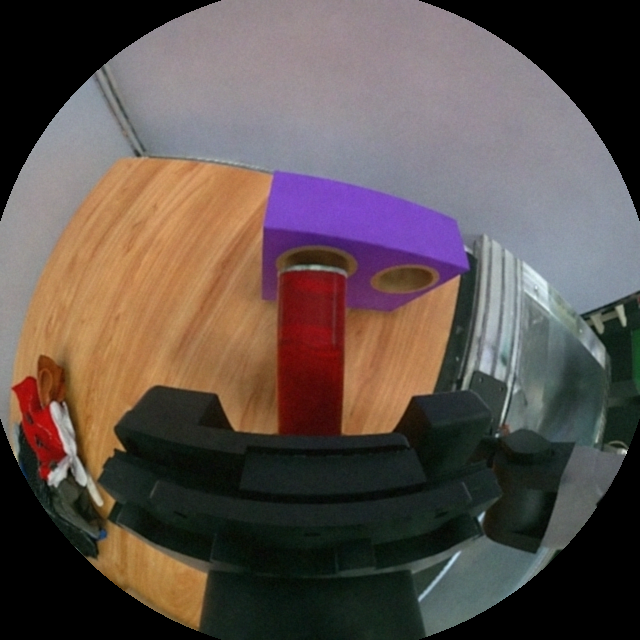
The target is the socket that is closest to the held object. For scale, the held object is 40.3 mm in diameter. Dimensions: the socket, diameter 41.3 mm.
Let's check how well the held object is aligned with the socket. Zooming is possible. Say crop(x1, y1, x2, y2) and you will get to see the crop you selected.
crop(150, 130, 520, 500)
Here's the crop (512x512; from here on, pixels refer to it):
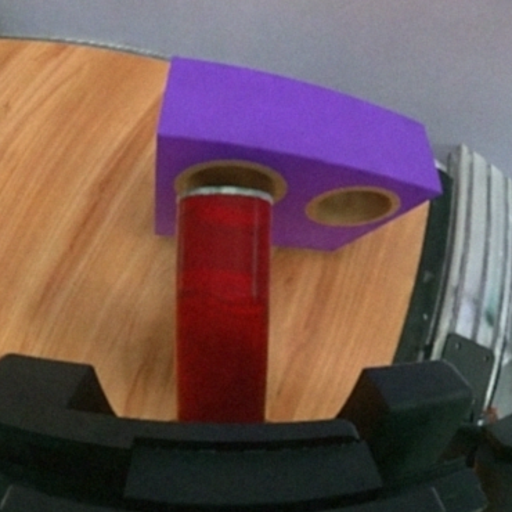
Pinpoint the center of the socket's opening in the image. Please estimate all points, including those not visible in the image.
(230, 189)
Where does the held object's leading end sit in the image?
(224, 198)
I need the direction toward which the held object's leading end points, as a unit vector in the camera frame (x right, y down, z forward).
[0.02, -1.00, 0.02]
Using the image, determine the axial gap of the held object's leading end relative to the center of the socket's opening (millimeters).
7 mm
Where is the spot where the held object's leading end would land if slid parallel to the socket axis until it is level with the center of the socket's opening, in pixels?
(225, 184)
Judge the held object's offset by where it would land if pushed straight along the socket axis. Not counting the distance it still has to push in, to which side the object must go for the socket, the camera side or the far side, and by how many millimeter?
To the far side, 5 mm.
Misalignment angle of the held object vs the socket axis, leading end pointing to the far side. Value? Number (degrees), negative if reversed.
-13
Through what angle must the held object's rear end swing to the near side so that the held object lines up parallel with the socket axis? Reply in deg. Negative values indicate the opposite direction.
13
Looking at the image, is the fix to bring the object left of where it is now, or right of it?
The fix is to bring it right.
